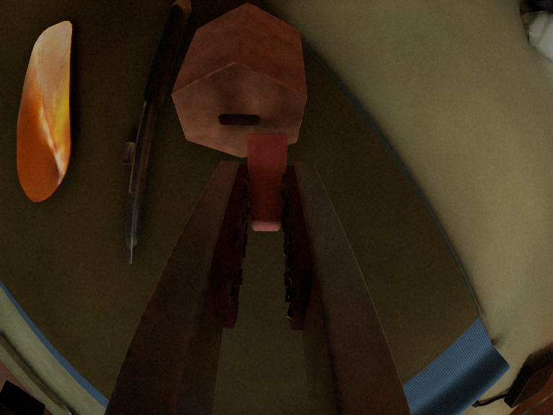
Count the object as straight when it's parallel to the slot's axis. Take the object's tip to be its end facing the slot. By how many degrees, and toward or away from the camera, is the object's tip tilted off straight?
9 degrees, away from the camera.

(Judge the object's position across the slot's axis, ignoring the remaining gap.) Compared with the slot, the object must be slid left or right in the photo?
Left
